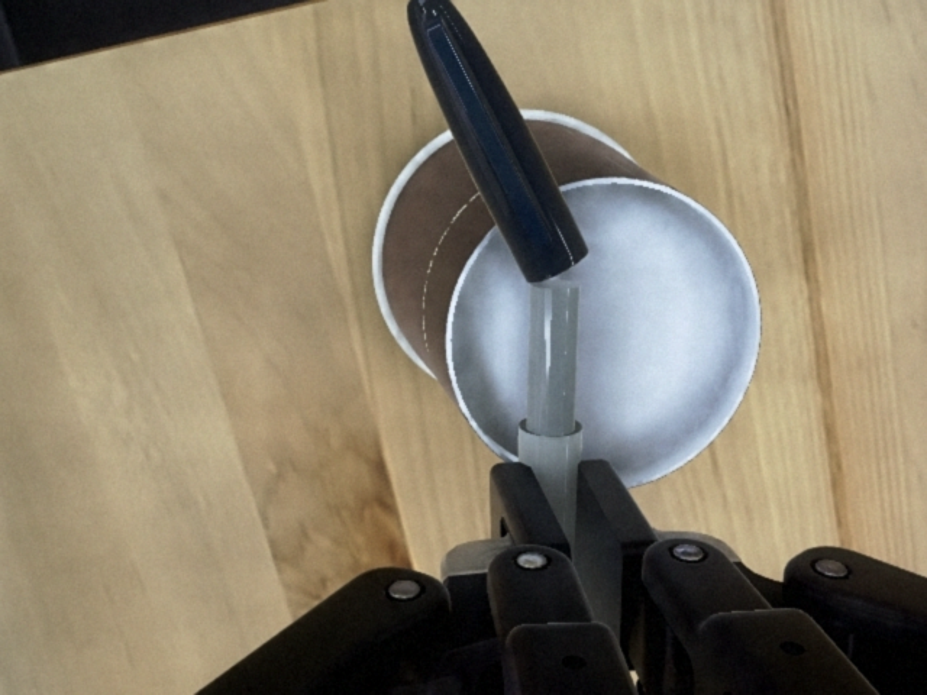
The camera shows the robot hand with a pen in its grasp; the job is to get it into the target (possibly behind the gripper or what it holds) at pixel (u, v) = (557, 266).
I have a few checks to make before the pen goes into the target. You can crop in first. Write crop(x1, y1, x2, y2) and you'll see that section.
crop(440, 170, 680, 410)
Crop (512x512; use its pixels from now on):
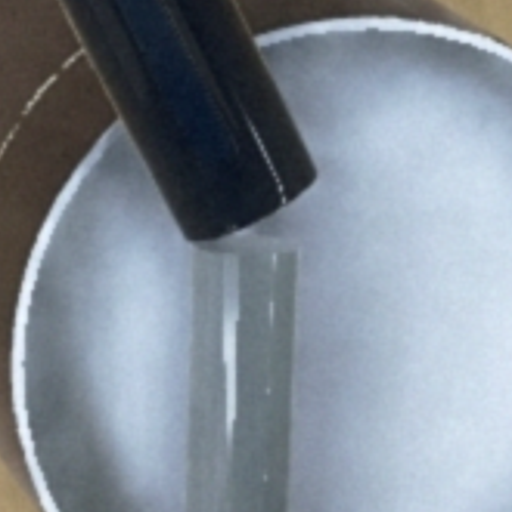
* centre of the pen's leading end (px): (245, 244)
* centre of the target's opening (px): (251, 207)
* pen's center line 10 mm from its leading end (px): (241, 360)
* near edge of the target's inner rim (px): (258, 219)
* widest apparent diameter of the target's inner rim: 126 px
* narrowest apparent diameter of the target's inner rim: 27 px
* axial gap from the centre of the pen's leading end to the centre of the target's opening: 2.6 mm
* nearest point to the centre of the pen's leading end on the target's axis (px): (265, 234)
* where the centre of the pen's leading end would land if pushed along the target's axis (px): (231, 217)
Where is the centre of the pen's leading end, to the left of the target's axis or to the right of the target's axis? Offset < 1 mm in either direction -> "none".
left
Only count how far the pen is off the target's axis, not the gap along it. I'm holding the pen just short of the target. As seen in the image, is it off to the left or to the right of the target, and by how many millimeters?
To the left, 1.8 mm
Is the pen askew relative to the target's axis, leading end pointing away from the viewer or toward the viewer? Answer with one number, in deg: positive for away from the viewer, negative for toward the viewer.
+2
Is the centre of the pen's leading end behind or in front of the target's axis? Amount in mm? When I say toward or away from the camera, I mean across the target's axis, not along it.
behind, 0.1 mm
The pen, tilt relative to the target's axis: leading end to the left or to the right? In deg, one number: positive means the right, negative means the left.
+28
